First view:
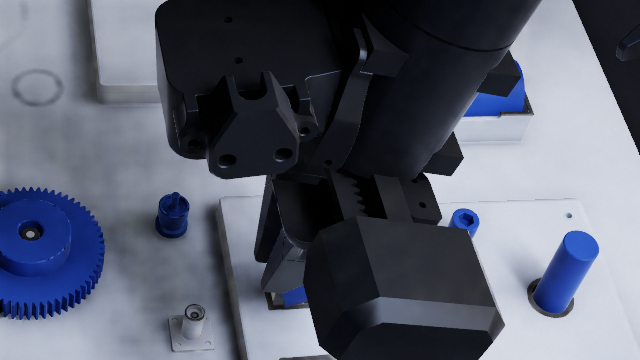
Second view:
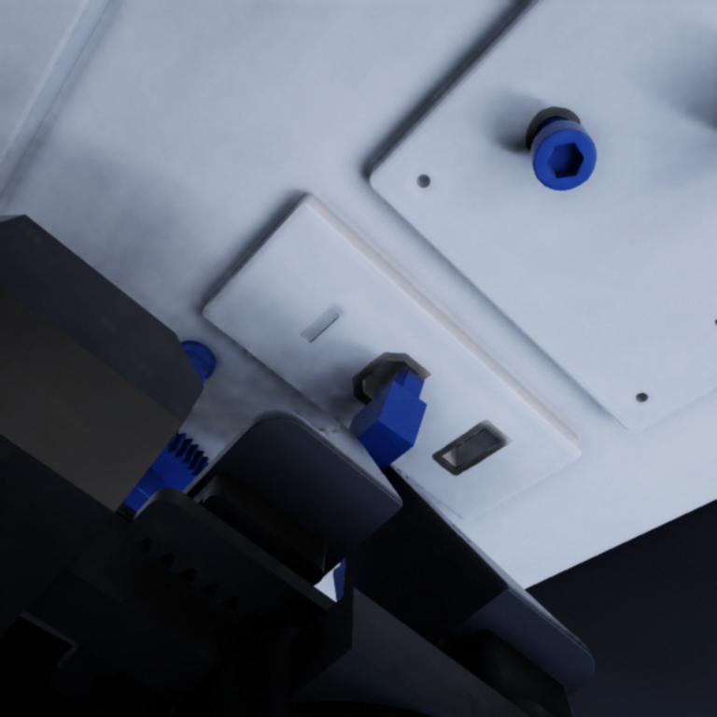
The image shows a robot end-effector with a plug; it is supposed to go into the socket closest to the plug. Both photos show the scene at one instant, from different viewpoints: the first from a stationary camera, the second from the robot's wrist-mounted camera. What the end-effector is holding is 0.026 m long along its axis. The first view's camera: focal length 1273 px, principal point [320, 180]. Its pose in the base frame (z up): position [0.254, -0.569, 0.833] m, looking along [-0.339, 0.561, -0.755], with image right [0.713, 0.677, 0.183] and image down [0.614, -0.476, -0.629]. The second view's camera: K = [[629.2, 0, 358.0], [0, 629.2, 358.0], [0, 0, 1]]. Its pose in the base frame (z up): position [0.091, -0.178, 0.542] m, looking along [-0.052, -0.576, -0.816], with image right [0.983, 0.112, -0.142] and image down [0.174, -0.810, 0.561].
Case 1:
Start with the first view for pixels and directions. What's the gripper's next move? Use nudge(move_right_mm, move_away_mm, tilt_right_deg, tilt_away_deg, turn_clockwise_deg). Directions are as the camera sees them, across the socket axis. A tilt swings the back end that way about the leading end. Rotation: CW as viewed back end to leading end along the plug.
nudge(-3.4, 1.7, 10, 1, 0)
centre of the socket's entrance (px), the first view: [292, 294]
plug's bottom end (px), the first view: [300, 295]
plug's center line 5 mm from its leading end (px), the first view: [300, 288]
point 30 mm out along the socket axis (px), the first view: [304, 253]
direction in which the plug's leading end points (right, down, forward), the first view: [-0.01, 0.65, 0.76]
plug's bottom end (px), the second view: [397, 388]
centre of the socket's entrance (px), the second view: [386, 380]
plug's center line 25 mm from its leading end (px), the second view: [376, 447]
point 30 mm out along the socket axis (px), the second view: [374, 446]
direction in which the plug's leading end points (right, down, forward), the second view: [0.28, -0.61, 0.74]
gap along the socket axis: 0.3 cm
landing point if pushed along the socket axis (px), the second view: [398, 382]
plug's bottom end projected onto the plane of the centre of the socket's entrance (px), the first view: [299, 299]
